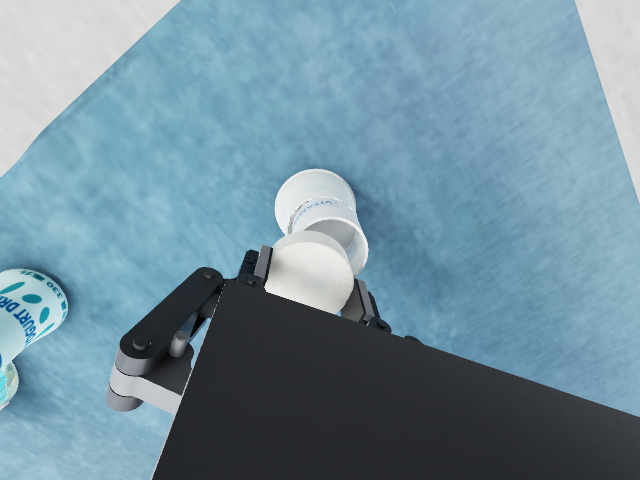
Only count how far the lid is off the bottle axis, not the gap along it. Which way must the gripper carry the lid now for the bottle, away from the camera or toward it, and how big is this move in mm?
Toward the camera, 7.7 mm.

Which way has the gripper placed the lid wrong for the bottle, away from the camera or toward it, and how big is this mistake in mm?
Away from the camera, 7.7 mm.

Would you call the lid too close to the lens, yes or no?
No

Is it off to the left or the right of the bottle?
left

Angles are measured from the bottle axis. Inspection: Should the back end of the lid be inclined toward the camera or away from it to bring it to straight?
The back end should be inclined 3° toward the camera.

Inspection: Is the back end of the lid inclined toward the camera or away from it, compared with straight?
The back end is inclined 3° away from the camera.
